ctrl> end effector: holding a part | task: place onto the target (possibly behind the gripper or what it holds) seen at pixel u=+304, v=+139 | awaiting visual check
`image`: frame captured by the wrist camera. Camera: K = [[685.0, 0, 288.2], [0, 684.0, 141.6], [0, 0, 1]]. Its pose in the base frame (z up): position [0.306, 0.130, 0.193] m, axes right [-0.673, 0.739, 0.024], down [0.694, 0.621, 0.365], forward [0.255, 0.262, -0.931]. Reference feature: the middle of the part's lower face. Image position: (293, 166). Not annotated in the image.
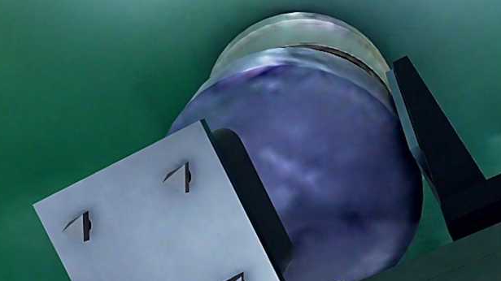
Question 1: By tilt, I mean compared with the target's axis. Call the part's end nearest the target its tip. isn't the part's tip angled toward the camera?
no

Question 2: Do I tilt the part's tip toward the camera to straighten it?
Yes.

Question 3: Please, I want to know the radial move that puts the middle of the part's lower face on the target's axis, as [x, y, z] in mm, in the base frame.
[-1.8, 3.6, 0.0]

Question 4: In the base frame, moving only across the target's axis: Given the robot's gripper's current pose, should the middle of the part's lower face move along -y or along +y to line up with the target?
+y

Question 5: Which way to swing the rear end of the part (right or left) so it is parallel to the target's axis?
Right

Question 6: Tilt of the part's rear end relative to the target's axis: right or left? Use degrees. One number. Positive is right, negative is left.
-6

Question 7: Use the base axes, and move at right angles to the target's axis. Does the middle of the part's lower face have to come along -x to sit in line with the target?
Yes

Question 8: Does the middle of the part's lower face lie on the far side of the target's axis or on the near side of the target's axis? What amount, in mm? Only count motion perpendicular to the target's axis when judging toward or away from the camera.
1.4 mm to the near side

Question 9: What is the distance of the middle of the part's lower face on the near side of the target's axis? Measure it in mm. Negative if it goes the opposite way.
1.4

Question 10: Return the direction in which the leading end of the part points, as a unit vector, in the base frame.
[-0.06, 0.09, -0.99]

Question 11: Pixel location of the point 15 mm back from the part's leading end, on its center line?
(288, 190)

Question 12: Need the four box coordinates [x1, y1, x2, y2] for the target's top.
[202, 39, 406, 229]

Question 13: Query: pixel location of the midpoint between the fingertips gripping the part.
(300, 166)

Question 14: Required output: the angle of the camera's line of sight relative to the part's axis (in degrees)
23

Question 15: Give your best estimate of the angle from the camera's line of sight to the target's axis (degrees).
21

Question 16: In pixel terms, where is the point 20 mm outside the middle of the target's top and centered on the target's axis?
(308, 167)

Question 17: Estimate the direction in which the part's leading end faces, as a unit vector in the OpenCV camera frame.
[0.08, -0.34, 0.94]

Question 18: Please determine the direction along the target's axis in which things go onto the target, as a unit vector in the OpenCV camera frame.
[-0.02, -0.36, 0.93]

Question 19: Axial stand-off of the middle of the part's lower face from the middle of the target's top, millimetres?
21.9 mm

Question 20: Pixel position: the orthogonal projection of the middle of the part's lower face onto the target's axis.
(308, 170)

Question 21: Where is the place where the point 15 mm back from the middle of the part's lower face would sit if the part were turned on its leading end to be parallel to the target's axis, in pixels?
(295, 191)

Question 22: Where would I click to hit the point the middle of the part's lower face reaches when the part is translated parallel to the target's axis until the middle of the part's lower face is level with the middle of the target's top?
(290, 136)
